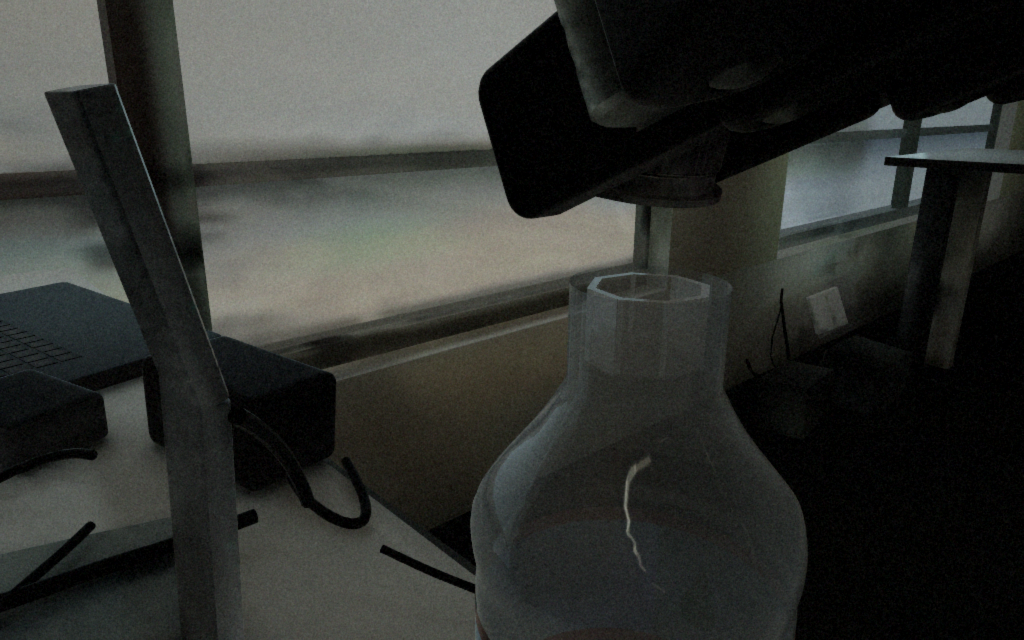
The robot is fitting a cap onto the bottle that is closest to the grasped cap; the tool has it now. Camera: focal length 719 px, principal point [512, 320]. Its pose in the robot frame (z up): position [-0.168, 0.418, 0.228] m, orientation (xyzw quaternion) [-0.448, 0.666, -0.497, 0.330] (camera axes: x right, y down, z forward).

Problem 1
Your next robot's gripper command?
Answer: Swing the cap's rear end 8° left and 6° to the far side, pivoting on its bottom. Shift the cap 4.4 mm right and 11.2 mm to the far side. Then slide it straight on.
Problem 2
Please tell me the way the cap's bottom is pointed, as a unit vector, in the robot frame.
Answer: [0.17, 0.06, -0.98]
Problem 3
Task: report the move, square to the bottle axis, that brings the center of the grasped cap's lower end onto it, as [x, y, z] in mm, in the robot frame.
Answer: [7.1, -9.7, 0.0]
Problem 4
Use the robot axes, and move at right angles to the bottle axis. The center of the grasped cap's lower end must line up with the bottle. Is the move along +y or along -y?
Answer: -y
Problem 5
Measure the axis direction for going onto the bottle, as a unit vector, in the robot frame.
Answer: [0.00, 0.00, -1.00]
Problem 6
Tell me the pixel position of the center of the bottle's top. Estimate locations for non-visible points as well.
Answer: [649, 286]
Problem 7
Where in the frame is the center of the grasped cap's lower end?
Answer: [627, 183]
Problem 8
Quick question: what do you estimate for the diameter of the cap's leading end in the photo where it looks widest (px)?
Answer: 185 px
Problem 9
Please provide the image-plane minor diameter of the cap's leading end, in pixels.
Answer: 40 px
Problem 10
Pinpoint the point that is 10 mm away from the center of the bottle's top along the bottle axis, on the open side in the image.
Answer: [652, 228]
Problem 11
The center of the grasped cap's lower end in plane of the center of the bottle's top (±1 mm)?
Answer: no
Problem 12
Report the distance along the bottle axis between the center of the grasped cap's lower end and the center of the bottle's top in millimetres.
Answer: 18.5 mm
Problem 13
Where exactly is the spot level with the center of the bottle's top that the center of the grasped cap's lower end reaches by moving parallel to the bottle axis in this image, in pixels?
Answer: [621, 302]
